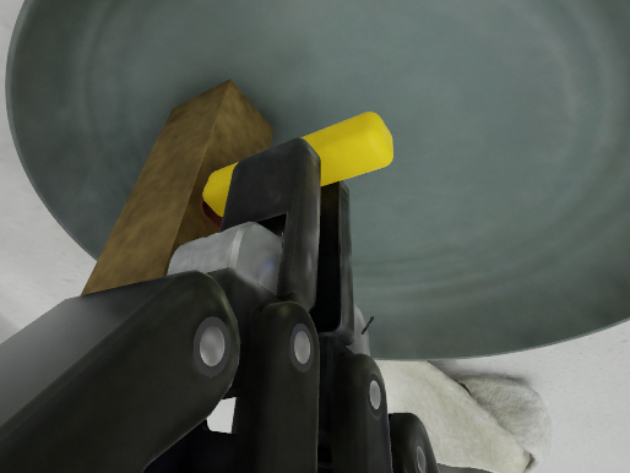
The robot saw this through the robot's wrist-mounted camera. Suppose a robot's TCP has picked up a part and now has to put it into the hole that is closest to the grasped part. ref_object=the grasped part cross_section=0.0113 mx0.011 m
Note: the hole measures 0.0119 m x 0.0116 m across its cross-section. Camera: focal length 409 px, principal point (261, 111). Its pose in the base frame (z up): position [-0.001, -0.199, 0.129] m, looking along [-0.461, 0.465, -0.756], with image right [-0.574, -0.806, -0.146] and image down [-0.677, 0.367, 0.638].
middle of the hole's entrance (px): (217, 204)
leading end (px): (213, 196)
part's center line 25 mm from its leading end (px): (285, 170)
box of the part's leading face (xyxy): [196, 171, 229, 221]
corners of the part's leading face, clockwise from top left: (208, 171), (229, 194), (219, 221), (196, 198)
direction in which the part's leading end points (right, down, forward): [-0.80, 0.36, 0.48]
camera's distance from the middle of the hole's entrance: 12.6 cm
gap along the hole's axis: 2.8 mm
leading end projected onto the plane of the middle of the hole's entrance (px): (206, 198)
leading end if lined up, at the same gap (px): (224, 202)
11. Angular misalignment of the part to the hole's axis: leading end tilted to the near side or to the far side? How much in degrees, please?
0.9 deg to the far side
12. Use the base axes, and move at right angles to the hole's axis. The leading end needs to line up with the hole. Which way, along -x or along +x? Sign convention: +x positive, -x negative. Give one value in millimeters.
-4.8
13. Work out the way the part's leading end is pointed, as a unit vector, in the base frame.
[-0.01, 1.00, -0.02]
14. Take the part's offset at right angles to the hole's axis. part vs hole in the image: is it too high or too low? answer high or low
high
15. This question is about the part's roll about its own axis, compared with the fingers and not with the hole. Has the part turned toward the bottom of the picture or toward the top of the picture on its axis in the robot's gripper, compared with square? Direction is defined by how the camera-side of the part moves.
up
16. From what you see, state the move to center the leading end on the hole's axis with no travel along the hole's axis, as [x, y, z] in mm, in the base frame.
[-4.8, 0.0, -1.1]
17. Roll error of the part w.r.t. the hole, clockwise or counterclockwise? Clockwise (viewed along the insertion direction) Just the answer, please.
clockwise
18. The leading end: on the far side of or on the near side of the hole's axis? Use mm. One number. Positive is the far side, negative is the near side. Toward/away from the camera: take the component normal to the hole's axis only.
-4.0
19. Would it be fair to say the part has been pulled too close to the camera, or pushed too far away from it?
pulled
